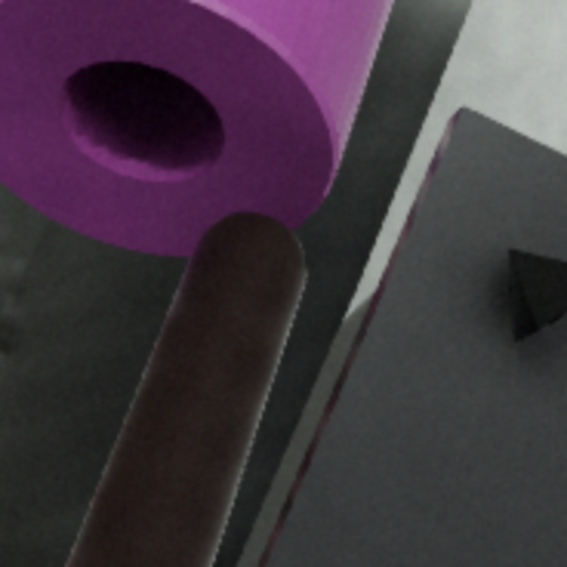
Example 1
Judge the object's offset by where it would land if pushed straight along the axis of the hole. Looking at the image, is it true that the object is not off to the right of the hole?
No
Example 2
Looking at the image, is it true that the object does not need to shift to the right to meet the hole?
Yes
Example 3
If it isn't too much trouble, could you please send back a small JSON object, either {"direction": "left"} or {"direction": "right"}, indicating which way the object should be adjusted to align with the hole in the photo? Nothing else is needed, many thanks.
{"direction": "left"}
